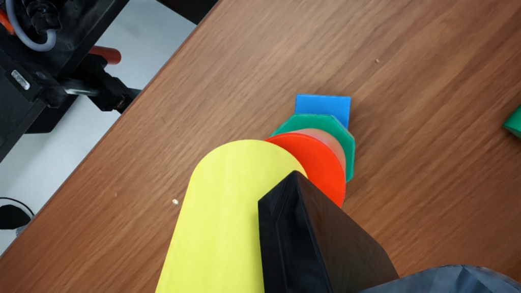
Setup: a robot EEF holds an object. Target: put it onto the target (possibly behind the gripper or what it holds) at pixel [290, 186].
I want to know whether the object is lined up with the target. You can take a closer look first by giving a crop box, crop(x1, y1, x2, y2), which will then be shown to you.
crop(60, 3, 350, 293)
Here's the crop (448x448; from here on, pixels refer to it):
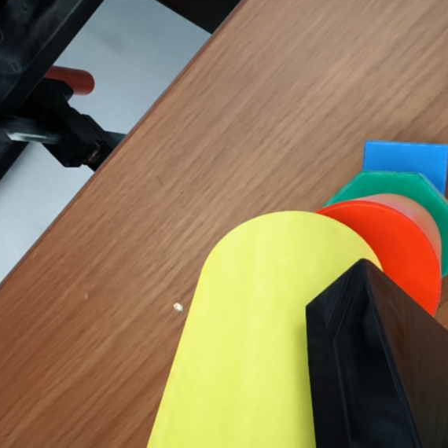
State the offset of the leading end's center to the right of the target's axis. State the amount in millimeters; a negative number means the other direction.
-8.3
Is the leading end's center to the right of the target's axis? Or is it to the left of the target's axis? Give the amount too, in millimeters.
8.3 mm left
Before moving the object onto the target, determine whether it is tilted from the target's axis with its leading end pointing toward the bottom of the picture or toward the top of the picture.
up
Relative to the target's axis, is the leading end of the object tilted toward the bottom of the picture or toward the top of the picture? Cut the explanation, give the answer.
up
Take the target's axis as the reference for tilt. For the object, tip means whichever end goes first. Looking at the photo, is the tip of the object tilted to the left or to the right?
To the left.
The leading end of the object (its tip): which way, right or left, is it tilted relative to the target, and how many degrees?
Left, 14°
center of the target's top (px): [356, 282]
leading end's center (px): [292, 296]
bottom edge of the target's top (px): [355, 364]
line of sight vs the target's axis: 12 degrees
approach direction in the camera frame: [0.22, -0.06, 0.97]
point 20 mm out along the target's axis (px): [337, 305]
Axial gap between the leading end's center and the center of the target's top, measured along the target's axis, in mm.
Hard to tell when looking along the axis: probably 7 to 18 mm. A side view would help.
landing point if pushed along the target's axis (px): [311, 281]
